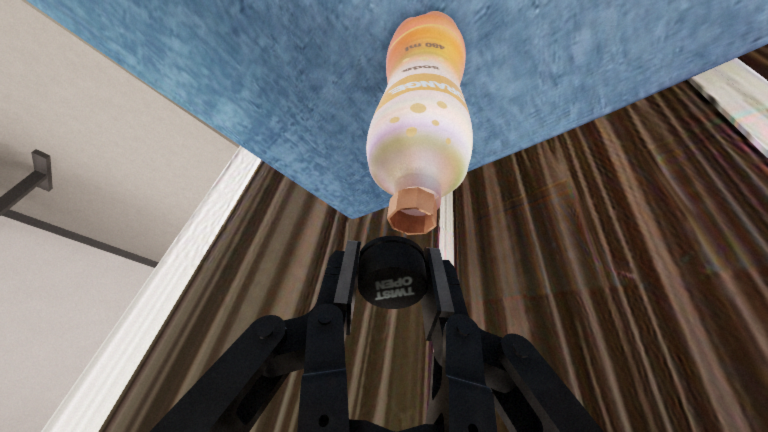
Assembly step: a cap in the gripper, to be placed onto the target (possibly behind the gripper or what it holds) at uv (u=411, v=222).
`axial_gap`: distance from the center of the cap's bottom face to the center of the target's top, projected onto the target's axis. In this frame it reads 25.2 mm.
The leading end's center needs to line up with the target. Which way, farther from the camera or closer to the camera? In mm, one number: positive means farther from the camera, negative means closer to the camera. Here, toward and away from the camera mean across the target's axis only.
1

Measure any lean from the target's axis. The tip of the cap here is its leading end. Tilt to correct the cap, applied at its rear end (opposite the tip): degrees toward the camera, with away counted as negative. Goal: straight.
-18.6°

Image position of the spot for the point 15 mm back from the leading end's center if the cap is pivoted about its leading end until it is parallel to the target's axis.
[387, 290]

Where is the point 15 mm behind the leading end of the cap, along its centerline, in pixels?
[391, 285]

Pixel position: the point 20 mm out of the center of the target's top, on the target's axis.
[408, 254]

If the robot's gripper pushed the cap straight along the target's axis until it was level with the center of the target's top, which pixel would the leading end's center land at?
[397, 219]

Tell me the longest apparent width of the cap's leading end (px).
67 px

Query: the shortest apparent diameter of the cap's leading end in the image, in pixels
47 px

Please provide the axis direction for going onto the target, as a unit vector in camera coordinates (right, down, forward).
[0.14, -0.81, 0.57]

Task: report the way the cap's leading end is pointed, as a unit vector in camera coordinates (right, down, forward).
[0.02, -0.60, 0.80]

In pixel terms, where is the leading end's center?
[391, 260]

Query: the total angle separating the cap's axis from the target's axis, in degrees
19.7°
